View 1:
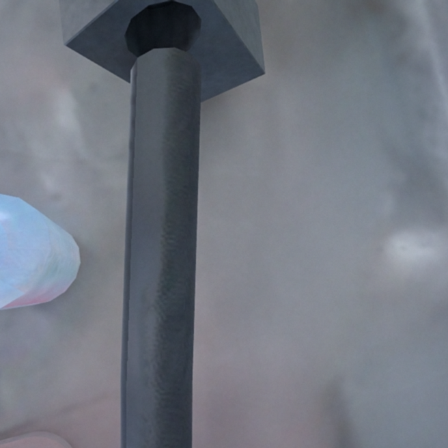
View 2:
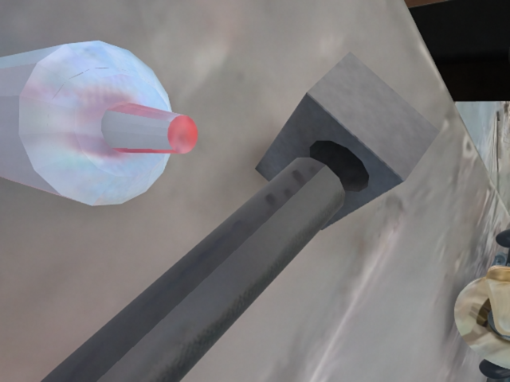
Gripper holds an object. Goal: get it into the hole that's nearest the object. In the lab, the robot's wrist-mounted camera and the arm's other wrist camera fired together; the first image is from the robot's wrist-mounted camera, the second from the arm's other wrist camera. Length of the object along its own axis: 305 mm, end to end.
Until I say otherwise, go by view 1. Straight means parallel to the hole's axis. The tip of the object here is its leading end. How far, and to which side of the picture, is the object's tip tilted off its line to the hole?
7° to the right

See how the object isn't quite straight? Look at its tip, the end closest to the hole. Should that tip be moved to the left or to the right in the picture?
Left

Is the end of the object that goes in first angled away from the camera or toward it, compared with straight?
away

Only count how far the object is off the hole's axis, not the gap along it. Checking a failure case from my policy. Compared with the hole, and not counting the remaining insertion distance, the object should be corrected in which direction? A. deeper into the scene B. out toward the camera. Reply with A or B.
B
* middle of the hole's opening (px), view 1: [162, 35]
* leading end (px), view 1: [166, 74]
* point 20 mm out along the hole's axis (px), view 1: [167, 75]
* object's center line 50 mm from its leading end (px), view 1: [163, 169]
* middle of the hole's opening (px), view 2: [337, 166]
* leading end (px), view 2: [316, 183]
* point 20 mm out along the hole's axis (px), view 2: [319, 188]
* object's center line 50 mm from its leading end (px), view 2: [262, 237]
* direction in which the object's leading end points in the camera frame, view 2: [0.63, -0.55, 0.55]
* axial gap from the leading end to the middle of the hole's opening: 16.9 mm
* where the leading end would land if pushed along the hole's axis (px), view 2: [332, 165]
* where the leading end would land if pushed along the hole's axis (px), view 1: [162, 41]
